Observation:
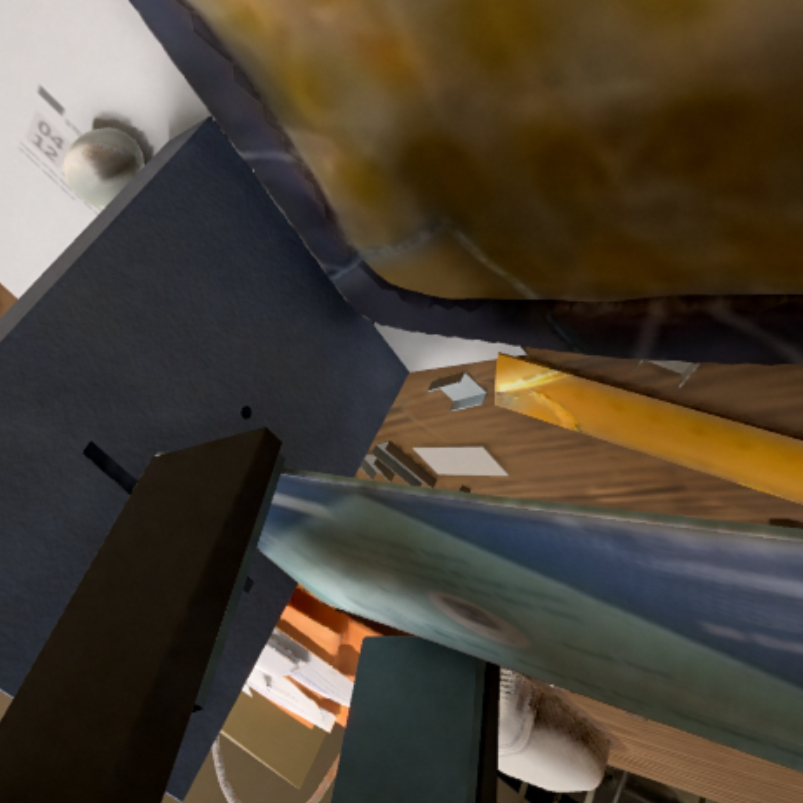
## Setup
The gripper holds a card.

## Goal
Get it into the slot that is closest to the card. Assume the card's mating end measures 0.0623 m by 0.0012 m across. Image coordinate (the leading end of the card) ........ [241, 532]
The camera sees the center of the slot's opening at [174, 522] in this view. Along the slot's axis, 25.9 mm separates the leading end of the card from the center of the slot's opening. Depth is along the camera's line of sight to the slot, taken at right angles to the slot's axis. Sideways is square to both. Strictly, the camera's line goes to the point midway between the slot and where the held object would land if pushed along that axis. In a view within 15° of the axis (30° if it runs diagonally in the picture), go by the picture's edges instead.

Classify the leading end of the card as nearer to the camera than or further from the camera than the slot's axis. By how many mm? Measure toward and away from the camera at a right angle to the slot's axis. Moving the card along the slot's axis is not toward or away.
2.3 mm further
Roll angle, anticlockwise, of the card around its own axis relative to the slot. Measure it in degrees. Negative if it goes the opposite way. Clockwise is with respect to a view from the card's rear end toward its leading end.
0.8
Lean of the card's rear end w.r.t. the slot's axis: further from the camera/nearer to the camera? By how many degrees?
1.0° nearer
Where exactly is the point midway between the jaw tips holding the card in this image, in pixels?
[332, 561]
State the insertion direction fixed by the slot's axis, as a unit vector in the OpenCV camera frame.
[-0.60, 0.09, 0.80]
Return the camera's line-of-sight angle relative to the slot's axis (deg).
32.0
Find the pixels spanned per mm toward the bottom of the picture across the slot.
4.0
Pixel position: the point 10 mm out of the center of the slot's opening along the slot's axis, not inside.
[194, 528]
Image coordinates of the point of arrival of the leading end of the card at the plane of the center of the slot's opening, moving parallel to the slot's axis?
[183, 516]
